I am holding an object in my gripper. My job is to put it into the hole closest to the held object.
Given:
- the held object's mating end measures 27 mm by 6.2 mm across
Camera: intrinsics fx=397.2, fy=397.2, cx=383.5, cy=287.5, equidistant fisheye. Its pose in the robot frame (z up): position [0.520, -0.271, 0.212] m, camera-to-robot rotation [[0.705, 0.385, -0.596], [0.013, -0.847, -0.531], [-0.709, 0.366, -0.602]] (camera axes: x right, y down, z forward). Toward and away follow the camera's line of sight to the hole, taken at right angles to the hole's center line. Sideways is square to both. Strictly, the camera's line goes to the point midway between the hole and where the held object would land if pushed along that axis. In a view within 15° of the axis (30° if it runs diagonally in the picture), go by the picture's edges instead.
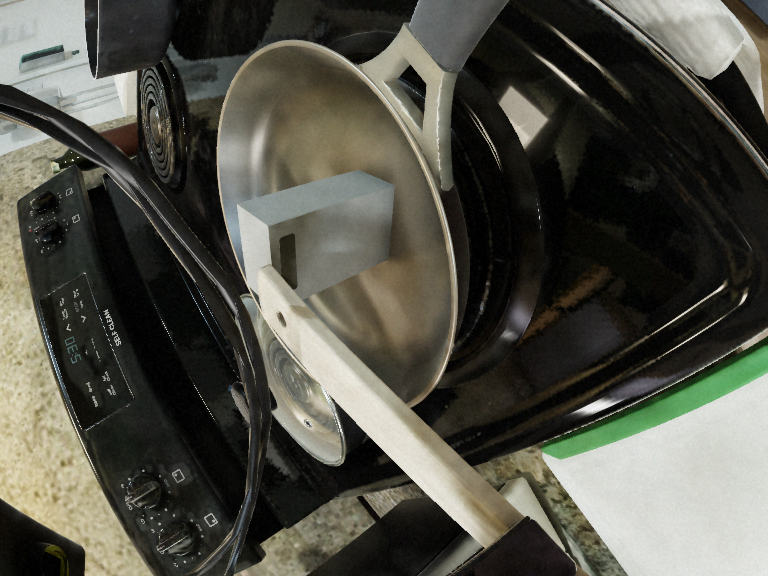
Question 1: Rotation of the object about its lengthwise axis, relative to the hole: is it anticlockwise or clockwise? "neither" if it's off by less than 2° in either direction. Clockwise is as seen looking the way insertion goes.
neither
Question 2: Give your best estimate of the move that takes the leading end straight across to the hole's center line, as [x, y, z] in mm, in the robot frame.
[0.4, 4.8, -14.3]
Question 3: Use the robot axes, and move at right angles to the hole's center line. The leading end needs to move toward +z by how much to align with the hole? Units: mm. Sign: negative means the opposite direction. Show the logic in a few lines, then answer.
Move toward the bottom of the picture ≈ -14.4 mm, along [-0.05, -0.58, 0.81]
Move further from the camera ≈ 4.5 mm, along [-0.07, -0.81, -0.59]
z: -14.4 × 0.81 + 4.5 × -0.59 = -14.3 mm
Answer: -14.3
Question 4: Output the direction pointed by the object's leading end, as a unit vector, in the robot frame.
[-0.98, 0.17, -0.06]
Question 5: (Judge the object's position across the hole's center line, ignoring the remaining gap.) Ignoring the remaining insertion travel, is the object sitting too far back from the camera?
No.
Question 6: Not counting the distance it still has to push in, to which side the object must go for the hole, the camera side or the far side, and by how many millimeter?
To the far side, 4.5 mm.
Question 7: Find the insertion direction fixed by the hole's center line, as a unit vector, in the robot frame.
[-1.00, 0.09, 0.00]
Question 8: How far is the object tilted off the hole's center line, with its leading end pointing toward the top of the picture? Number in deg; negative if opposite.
6
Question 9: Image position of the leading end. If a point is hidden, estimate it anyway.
(263, 286)
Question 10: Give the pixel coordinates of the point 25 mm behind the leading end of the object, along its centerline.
(293, 321)
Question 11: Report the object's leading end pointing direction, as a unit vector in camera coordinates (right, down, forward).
[-0.65, -0.54, 0.53]
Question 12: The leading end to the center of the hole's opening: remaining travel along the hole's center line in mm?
1.2 mm
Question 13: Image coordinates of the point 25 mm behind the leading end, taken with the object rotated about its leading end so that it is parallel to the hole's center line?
(296, 316)
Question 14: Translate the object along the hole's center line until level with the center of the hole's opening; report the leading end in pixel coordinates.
(261, 285)
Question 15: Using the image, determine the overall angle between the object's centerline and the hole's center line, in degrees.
6
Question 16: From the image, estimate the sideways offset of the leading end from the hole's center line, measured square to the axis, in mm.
15.1
